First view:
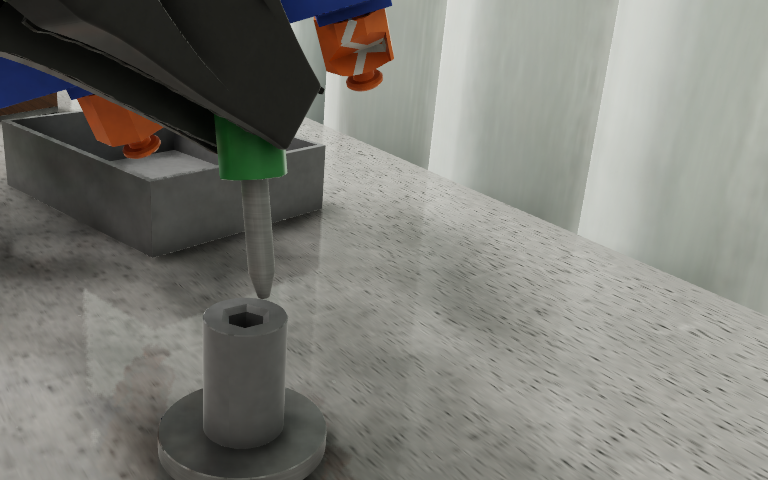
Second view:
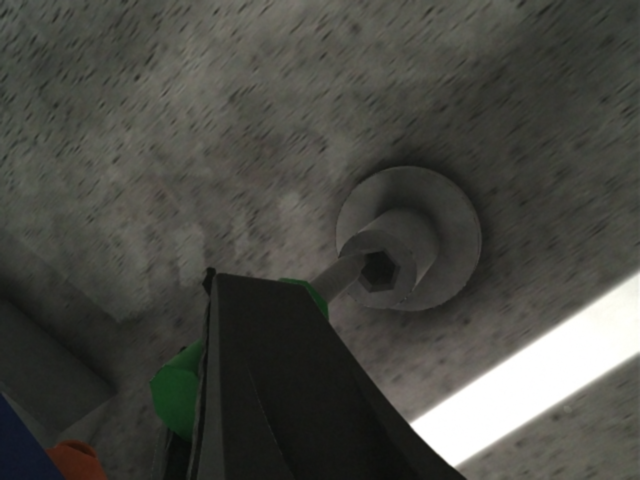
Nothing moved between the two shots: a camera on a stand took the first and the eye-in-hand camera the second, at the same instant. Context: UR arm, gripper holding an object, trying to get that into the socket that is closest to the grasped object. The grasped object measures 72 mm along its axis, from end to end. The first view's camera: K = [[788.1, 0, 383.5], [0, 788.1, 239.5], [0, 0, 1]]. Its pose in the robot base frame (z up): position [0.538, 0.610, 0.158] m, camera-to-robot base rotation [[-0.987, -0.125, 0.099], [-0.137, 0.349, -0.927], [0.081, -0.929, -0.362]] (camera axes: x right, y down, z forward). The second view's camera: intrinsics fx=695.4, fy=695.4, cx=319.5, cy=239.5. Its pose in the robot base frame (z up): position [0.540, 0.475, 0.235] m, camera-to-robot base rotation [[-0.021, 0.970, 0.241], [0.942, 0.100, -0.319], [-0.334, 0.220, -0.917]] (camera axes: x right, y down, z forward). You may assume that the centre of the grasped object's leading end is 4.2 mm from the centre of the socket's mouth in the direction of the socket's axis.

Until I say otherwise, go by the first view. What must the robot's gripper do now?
Swing the object's back end 6° to the right and 11° toward the viewer, pivoting on its leading end. Shift the object 4.6 mm to the left and 2.3 mm toward the viewer. Then slide it straight in.
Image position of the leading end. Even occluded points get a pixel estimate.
(263, 297)
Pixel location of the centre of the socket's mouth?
(245, 315)
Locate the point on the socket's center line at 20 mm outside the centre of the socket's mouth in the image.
(247, 244)
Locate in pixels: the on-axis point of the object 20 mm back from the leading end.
(257, 222)
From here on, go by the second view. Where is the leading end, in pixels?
(359, 258)
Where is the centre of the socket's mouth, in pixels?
(376, 270)
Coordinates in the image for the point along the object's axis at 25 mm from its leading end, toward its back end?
(313, 298)
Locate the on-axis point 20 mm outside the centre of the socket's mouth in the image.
(354, 291)
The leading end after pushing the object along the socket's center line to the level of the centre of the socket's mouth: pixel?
(364, 254)
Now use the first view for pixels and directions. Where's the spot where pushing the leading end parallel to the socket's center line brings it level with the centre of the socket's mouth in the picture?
(263, 311)
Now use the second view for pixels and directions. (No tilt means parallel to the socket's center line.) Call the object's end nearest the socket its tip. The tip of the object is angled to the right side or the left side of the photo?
It is angled to the right side.
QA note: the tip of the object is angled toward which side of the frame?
Right
